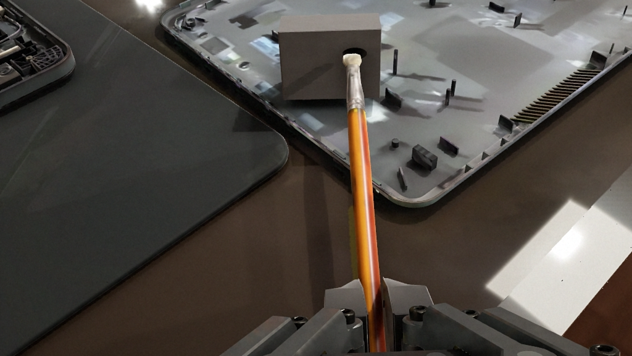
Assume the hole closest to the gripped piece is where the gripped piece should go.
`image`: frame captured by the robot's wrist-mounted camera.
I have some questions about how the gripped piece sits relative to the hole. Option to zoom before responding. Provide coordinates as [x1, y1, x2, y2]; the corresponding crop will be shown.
[310, 20, 410, 120]
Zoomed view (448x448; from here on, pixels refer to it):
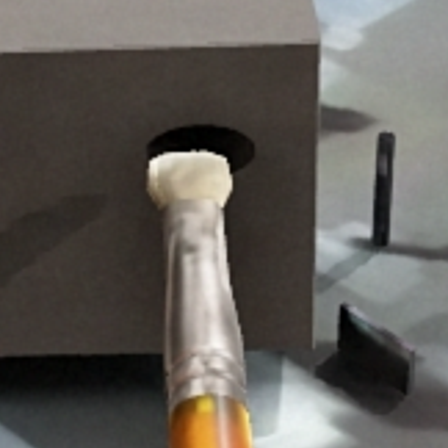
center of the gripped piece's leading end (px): [187, 153]
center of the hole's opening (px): [200, 152]
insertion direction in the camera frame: [0.03, -0.55, 0.83]
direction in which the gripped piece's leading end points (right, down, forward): [-0.01, -0.78, 0.63]
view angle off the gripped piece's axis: 40°
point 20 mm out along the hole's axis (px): [205, 219]
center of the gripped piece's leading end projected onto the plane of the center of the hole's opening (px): [186, 138]
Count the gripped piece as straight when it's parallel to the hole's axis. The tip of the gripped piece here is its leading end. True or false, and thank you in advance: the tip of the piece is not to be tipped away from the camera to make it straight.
False
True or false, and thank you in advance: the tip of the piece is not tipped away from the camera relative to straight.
True
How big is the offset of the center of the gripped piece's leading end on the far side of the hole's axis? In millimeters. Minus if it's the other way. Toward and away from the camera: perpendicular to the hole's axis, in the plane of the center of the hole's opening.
-2
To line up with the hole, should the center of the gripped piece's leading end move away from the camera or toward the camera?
away
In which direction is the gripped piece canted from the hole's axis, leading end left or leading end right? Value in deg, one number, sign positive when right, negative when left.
0
